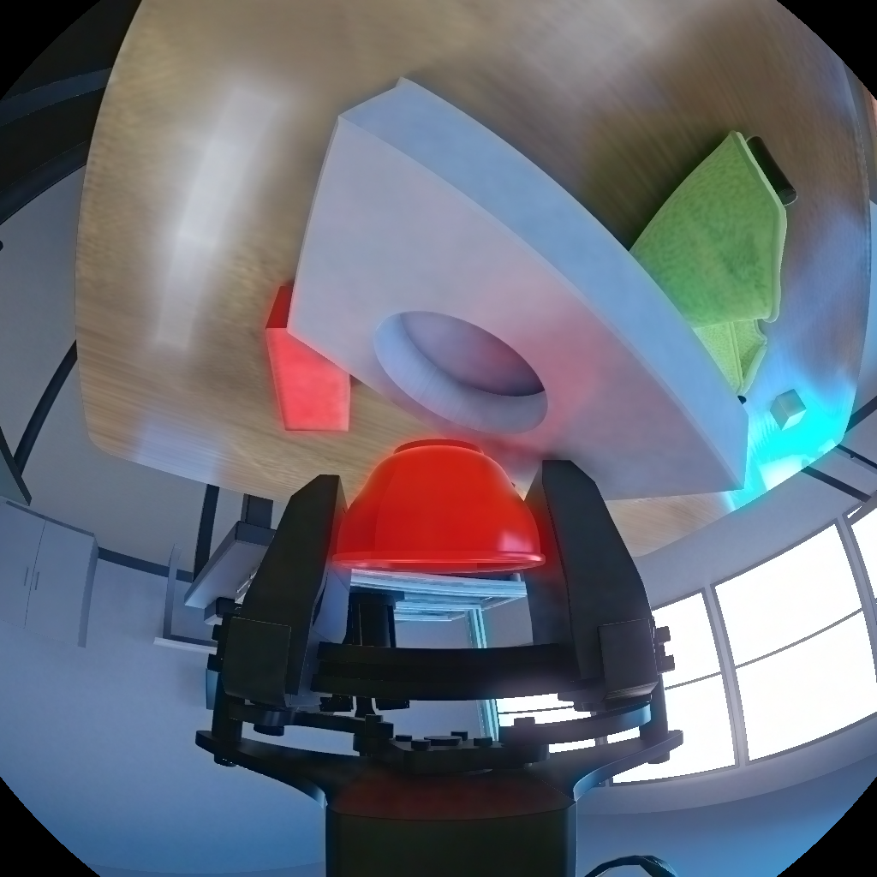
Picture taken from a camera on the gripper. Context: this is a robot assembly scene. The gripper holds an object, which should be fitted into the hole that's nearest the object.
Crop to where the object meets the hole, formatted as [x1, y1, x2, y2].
[250, 250, 690, 690]
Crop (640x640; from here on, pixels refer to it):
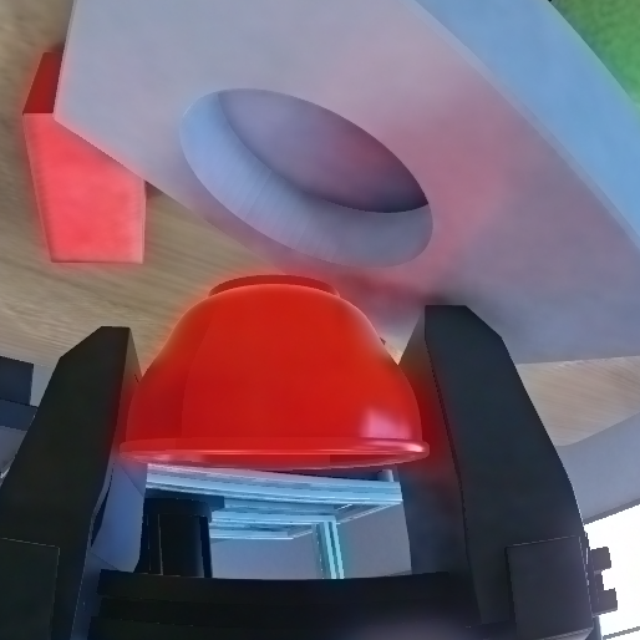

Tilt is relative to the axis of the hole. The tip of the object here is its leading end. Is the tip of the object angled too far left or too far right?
Too far left

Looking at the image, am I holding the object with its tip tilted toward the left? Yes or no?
Yes

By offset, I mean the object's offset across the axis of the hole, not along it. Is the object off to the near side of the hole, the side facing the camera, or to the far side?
far
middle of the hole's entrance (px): (299, 190)
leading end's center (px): (273, 299)
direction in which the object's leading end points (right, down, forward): [0.00, -0.92, 0.38]
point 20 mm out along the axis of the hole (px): (235, 312)
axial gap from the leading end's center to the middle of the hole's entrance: 9.7 mm
